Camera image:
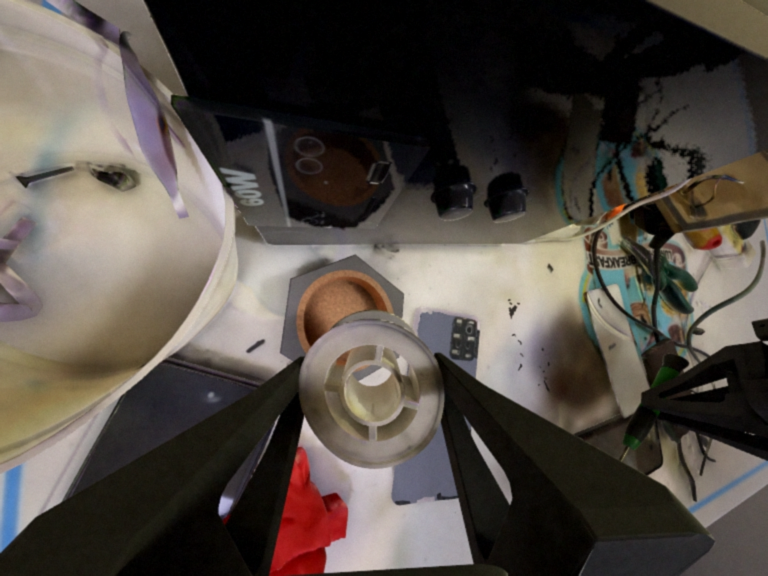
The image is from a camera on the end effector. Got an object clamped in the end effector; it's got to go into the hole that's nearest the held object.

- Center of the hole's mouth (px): (348, 320)
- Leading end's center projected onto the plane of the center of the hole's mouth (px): (353, 354)
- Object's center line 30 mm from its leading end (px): (371, 389)
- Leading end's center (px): (372, 366)
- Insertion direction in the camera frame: [-0.35, 0.09, 0.93]
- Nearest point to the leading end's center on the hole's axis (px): (365, 322)
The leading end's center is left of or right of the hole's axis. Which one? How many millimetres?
Right, 3.9 mm
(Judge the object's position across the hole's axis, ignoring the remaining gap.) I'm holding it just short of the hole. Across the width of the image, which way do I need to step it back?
To the left.
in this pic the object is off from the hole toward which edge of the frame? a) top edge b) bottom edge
b
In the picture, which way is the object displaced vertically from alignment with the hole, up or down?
Down
